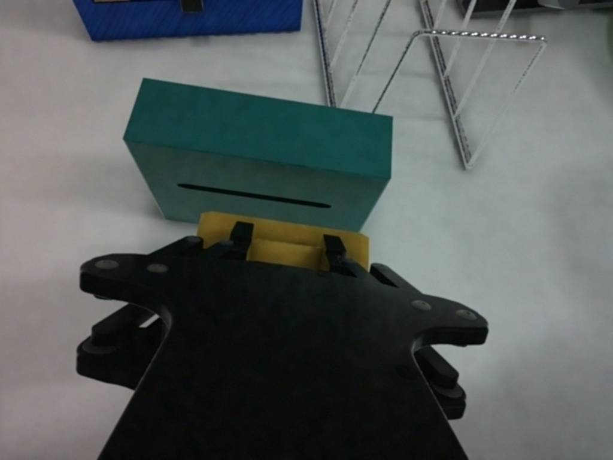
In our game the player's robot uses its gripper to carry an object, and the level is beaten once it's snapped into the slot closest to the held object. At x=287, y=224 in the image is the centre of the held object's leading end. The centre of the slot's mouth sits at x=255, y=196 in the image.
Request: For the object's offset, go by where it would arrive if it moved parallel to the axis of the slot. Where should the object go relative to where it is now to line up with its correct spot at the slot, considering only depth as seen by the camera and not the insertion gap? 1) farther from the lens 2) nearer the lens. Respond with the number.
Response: 1

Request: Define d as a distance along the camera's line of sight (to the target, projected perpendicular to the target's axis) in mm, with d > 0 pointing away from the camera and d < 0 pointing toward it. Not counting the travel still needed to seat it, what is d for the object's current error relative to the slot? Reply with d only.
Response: -14

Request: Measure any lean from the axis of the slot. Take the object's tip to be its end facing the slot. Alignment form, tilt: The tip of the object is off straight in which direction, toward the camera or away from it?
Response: The tip is off straight by 5° away from the camera.

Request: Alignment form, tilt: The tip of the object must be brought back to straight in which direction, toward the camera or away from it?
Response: The tip must be brought back 5° toward the camera.

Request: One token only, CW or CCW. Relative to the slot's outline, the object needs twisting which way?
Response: CCW

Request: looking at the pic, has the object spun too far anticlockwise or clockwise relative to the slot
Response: clockwise

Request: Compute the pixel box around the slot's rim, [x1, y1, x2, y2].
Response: [176, 182, 331, 209]

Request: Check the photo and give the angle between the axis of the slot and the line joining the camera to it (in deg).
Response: 64

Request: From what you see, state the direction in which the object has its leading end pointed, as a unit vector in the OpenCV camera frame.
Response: [0.09, -0.88, 0.46]

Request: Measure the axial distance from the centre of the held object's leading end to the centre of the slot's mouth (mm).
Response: 18

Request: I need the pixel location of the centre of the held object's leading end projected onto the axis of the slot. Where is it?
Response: x=249, y=230

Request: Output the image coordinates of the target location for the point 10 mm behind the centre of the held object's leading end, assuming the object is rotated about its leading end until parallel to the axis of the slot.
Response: x=283, y=246

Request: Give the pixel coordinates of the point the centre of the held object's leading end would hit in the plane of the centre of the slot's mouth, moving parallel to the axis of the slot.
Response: x=292, y=187
